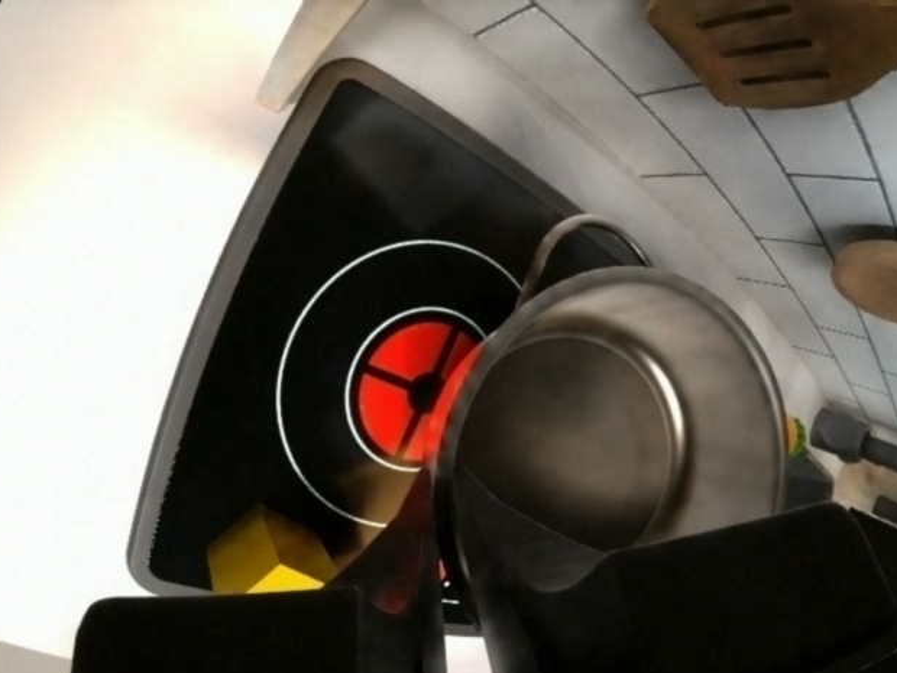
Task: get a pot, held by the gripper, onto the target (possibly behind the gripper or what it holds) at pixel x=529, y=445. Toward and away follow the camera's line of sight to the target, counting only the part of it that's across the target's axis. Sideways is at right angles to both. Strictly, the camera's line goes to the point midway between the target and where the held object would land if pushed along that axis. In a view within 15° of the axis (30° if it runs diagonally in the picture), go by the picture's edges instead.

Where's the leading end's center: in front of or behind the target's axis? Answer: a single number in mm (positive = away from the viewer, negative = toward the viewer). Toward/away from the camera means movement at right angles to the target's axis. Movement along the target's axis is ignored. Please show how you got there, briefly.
Leading end at (567, 463), target at (529, 445)
Gap along the axis ≈ 31.8 mm
Pushed straight on, it lands at (518, 436)
Its miss has a component of 14.0 px toward the viewer
Scale that way ≈ 1.79 px/mm
Offset = 14.0 / 1.79 = 7.8 mm
So: -7.8
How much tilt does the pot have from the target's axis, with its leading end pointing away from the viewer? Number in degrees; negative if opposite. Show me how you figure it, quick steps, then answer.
If it were straight, the pot would be seen about 47° from end-on
It's seen about 28° from end-on
Its back end leans 47 - 28 = 19° toward the viewer, so its leading end points away from the viewer
So: 19
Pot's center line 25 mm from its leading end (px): (601, 472)
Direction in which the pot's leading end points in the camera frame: [-0.26, -0.05, 0.96]
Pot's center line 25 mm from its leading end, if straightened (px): (614, 489)
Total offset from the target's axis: 7.9 mm
